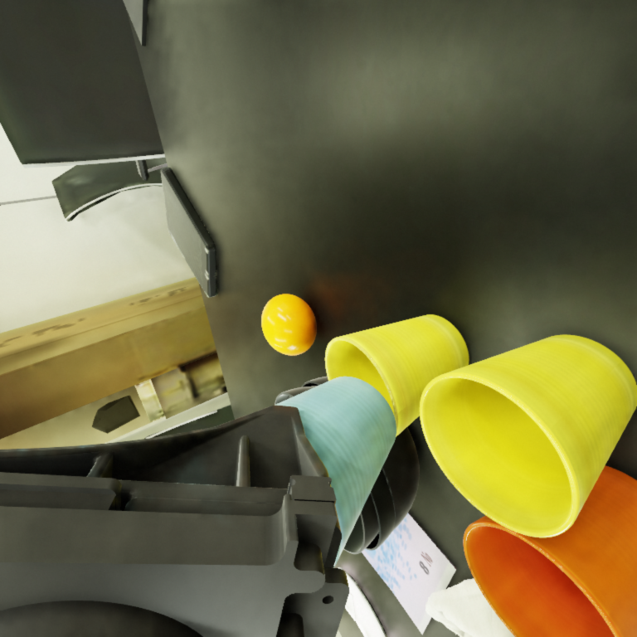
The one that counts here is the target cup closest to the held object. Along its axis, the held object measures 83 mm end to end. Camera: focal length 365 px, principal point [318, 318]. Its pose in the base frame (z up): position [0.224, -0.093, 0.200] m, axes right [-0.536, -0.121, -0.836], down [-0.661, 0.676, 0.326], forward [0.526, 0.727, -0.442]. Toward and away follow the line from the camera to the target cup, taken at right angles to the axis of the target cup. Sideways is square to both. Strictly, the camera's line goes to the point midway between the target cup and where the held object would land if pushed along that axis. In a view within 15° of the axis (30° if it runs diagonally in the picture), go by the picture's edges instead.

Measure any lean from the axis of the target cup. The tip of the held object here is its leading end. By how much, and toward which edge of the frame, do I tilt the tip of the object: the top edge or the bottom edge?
9° toward the bottom edge

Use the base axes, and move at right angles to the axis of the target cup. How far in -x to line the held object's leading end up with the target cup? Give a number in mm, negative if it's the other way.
-17.1

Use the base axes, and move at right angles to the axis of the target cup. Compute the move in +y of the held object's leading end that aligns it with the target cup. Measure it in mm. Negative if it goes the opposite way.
5.4

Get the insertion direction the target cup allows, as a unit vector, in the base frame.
[0.00, 0.00, -1.00]

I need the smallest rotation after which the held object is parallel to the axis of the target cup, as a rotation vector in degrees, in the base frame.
[-18, 16, 0]

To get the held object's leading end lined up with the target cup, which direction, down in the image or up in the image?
up

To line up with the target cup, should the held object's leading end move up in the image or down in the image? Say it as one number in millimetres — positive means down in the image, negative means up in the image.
-14.2

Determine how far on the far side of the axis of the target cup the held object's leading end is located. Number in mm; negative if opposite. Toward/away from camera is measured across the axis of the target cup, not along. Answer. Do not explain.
-11.0

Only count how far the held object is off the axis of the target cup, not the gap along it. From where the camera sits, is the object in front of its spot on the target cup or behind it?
in front

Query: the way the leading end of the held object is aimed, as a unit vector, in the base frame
[0.28, 0.30, -0.91]

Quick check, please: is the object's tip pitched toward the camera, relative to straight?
No

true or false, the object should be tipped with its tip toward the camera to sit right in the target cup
true
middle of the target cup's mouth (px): [356, 390]
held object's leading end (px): [357, 415]
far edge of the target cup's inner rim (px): [338, 401]
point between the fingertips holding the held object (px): [282, 416]
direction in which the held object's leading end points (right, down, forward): [0.58, -0.28, 0.77]
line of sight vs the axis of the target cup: 63°
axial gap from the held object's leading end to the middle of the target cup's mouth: 13.9 mm
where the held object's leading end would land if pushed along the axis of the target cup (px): [374, 406]
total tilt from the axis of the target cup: 24°
